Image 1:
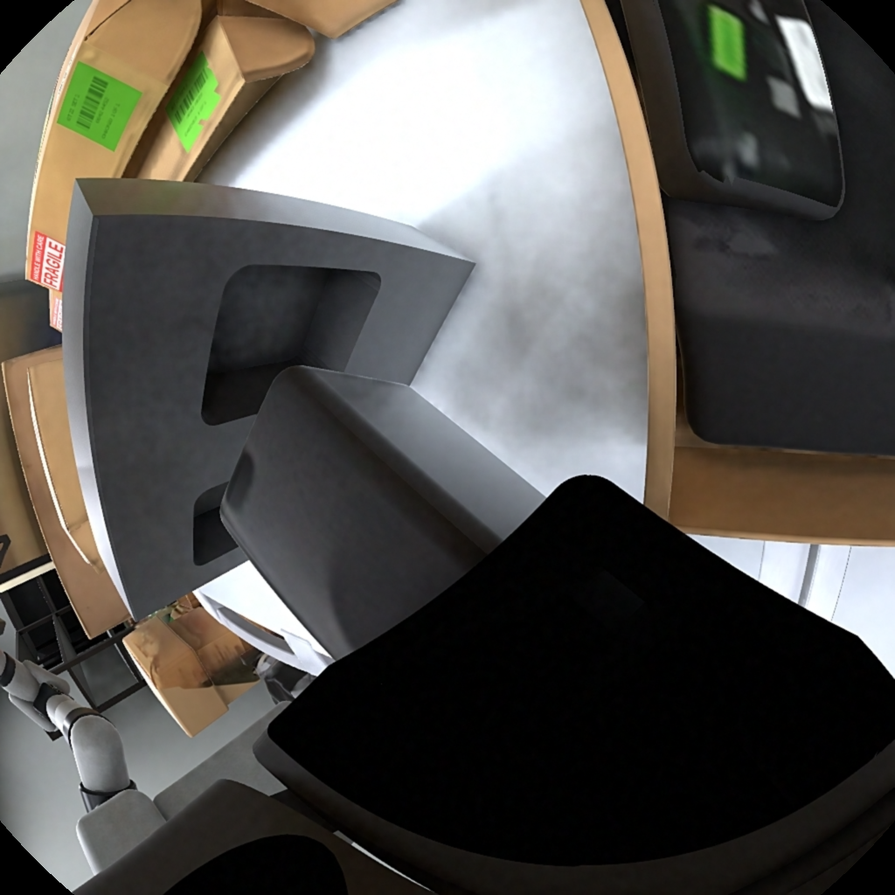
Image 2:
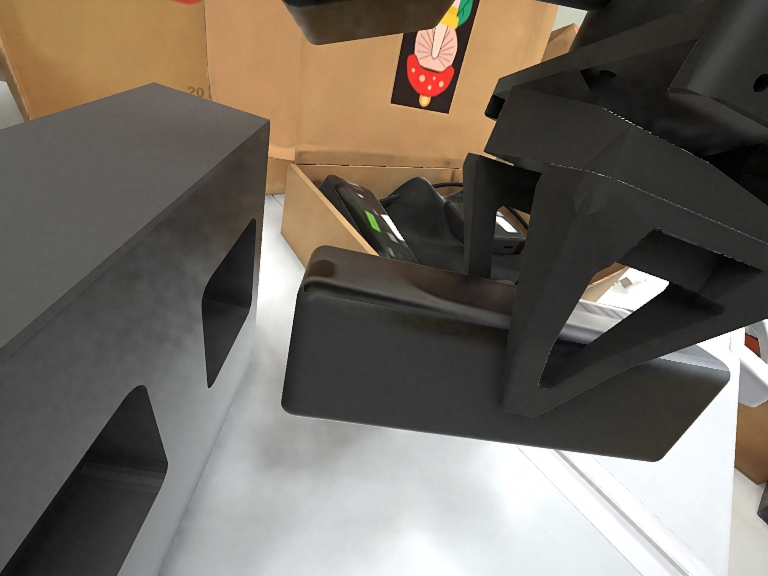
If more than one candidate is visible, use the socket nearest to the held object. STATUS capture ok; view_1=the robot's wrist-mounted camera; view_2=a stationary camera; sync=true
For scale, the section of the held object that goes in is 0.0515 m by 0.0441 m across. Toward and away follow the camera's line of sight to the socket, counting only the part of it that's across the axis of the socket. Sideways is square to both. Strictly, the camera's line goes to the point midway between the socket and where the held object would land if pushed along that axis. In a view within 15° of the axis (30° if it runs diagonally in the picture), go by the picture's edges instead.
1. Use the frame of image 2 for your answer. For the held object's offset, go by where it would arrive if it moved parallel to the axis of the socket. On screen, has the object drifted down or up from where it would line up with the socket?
Down
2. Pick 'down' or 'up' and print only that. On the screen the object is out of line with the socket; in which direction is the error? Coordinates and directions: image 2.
down
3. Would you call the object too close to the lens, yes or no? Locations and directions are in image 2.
Yes
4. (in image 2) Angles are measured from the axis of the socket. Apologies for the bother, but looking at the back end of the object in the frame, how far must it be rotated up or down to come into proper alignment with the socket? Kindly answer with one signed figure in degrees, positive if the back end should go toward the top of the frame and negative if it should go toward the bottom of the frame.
-4.0°
